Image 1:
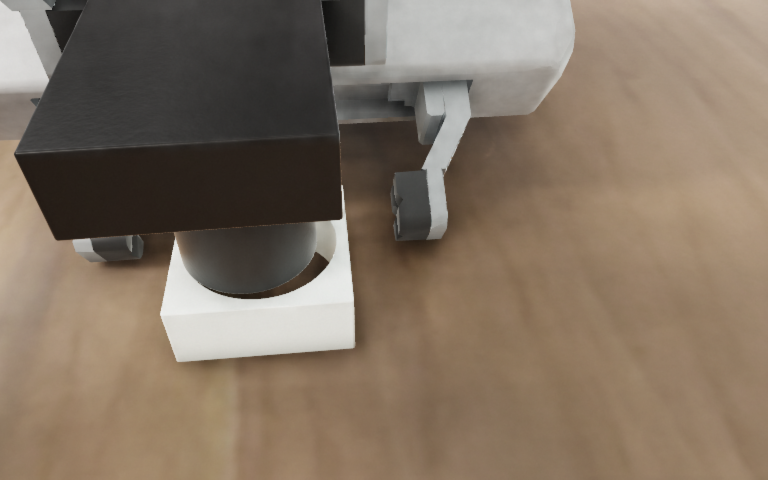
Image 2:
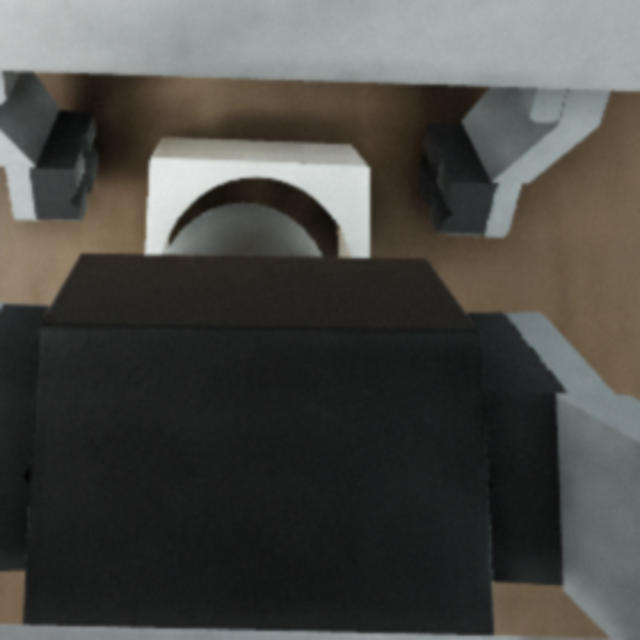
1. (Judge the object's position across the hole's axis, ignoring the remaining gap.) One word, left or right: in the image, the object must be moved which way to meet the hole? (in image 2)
right
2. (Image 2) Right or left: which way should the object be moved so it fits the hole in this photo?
right
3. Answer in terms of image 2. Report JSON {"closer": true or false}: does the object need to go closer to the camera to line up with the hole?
{"closer": true}
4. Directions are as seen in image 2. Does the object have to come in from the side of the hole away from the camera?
Yes
